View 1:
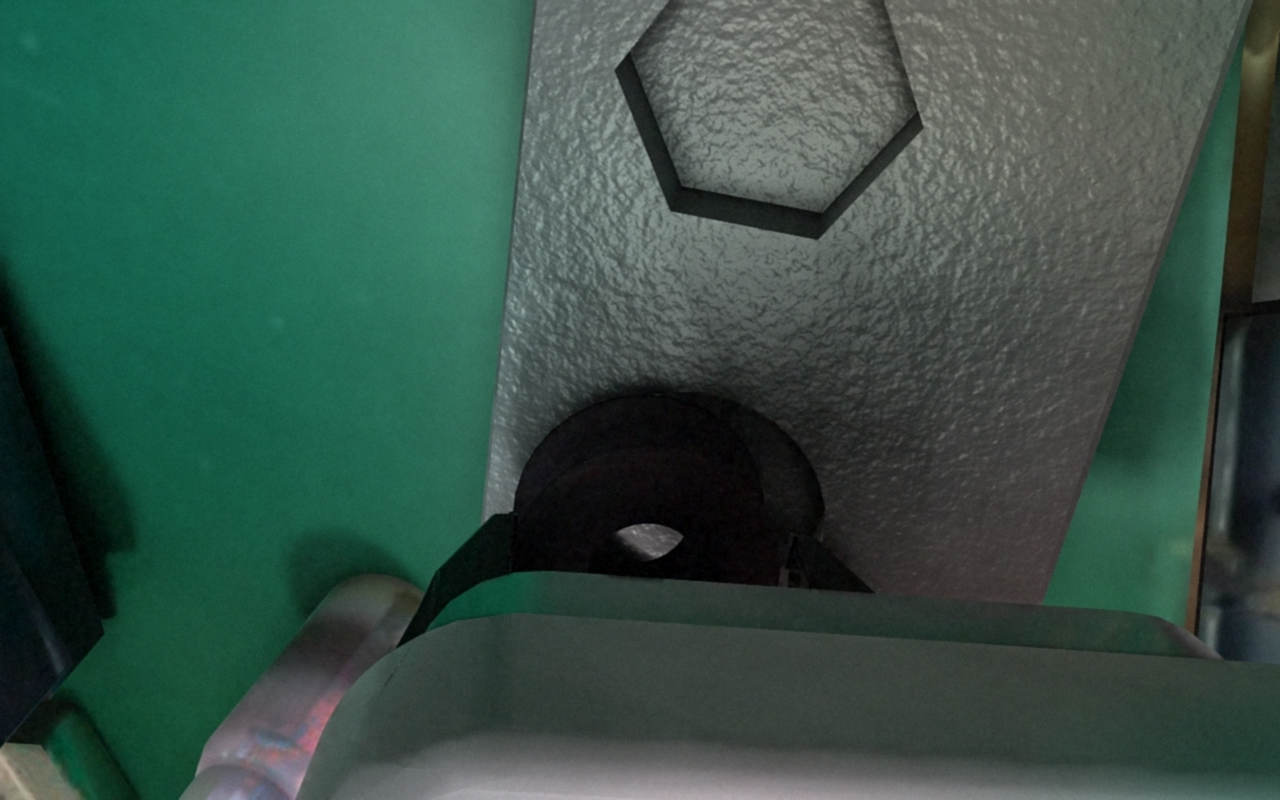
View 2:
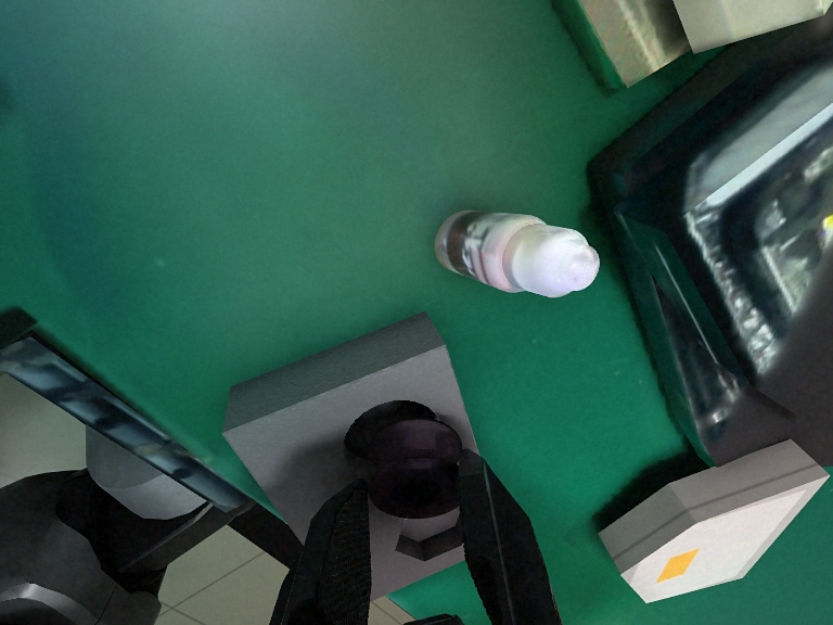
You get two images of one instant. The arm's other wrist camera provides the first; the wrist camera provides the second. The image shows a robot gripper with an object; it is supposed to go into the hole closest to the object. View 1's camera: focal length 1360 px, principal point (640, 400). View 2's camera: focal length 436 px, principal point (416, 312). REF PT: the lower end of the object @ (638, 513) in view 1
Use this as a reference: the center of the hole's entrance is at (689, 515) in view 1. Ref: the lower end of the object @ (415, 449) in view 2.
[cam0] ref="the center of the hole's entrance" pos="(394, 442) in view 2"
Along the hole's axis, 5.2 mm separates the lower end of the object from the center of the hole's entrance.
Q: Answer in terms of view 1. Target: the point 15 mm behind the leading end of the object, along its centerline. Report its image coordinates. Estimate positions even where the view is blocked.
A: (648, 571)
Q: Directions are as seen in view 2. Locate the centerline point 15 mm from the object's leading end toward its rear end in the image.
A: (417, 488)
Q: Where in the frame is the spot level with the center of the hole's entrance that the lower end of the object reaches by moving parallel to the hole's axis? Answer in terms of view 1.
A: (645, 493)
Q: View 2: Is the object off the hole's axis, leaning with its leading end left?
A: no
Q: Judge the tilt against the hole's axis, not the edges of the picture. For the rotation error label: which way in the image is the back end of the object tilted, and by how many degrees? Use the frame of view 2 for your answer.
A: Left, 13°
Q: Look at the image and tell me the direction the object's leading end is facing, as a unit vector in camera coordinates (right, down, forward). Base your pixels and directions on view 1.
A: [-0.08, -0.39, 0.92]
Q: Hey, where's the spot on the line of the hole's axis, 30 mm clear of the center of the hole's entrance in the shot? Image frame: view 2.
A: (414, 512)
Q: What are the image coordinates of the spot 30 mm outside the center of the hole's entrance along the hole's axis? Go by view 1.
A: (653, 652)
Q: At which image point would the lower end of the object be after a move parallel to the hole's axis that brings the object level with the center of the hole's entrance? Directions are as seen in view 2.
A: (411, 439)
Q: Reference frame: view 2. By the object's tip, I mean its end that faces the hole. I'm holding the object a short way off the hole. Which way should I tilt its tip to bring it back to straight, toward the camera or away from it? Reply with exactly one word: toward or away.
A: away
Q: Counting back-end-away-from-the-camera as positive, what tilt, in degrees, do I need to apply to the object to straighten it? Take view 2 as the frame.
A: -7 degrees
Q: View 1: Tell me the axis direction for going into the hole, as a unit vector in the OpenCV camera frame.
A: [0.17, -0.45, 0.88]
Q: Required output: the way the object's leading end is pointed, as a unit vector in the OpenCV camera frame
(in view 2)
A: [-0.05, -0.60, 0.80]
